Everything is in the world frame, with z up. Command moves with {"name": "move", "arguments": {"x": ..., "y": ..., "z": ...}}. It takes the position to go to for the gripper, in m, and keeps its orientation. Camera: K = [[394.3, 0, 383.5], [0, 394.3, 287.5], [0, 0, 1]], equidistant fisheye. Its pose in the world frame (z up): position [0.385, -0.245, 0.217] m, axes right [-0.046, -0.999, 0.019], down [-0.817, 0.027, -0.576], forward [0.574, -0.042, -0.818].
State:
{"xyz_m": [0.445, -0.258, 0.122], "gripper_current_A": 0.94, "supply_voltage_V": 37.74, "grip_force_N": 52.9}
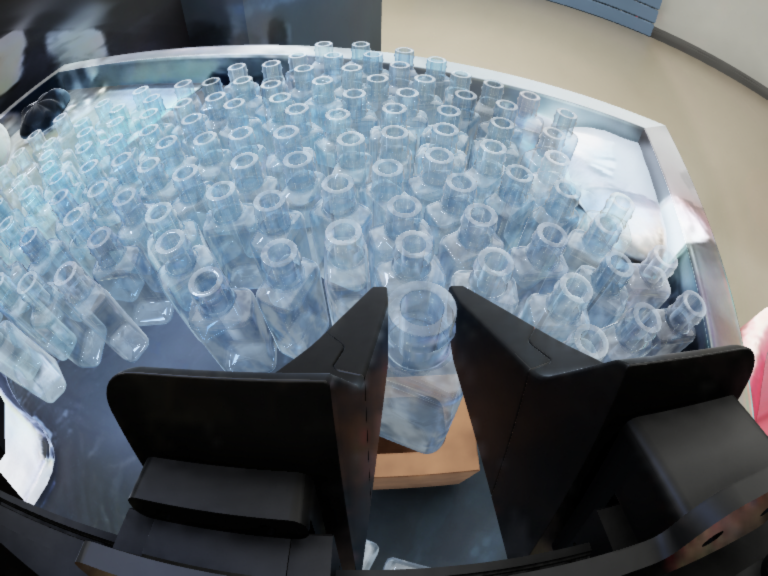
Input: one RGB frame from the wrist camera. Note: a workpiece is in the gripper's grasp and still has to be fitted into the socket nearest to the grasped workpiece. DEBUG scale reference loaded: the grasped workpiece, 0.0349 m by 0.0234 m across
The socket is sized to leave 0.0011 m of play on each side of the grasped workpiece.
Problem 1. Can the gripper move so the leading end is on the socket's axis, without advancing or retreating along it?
{"name": "move", "arguments": {"x": 0.445, "y": -0.256, "z": 0.122}}
